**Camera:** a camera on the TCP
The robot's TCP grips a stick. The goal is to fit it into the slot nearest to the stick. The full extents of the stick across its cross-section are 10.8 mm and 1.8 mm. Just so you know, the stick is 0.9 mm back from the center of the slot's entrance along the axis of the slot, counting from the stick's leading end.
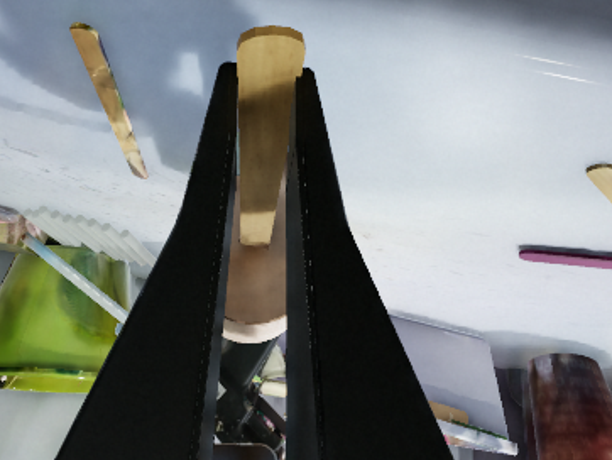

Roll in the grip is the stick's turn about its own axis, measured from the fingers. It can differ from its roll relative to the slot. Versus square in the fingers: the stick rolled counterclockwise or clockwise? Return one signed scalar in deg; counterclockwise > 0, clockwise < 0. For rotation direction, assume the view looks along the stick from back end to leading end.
2

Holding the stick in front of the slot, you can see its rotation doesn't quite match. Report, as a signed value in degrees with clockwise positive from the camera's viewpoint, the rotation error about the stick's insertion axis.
-15 degrees

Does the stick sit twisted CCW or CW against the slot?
It sits twisted 15° CCW.

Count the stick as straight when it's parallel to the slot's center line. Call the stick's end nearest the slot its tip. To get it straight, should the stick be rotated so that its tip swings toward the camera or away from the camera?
Toward the camera

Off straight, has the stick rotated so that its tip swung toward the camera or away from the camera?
Away from the camera

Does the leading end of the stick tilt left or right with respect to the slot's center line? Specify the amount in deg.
0 degrees

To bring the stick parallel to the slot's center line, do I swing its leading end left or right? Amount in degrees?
0 degrees
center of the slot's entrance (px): (254, 242)
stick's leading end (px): (255, 242)
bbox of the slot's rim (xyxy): [238, 234, 269, 249]
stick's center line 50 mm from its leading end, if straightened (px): (260, 197)
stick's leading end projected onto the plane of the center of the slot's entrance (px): (255, 243)
